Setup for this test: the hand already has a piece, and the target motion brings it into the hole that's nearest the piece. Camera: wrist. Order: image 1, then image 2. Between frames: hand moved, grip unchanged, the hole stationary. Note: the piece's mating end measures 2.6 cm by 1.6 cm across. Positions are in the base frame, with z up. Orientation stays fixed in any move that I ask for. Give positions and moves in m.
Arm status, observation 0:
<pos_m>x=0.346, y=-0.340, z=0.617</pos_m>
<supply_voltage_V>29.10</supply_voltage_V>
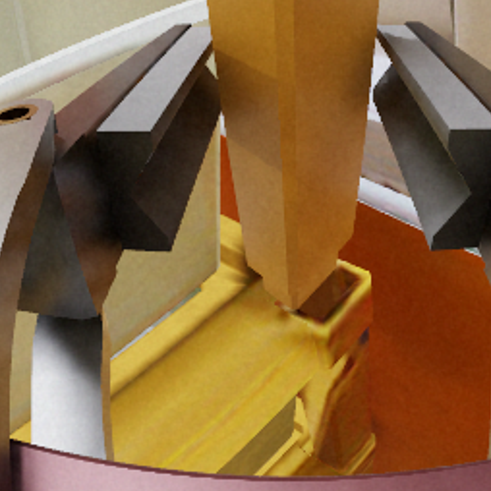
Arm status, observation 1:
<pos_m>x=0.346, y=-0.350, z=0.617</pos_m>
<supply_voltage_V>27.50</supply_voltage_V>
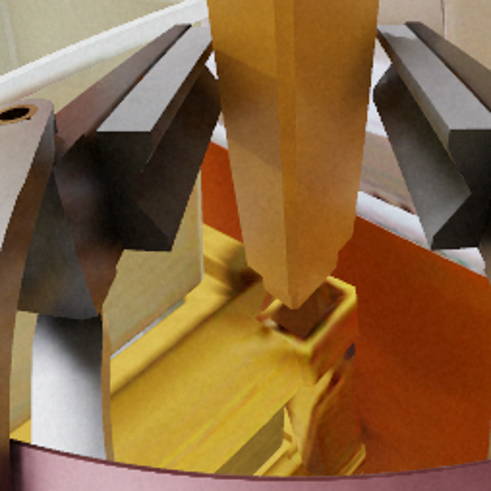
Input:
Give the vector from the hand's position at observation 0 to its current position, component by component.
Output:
x=0.000, y=-0.010, z=0.000
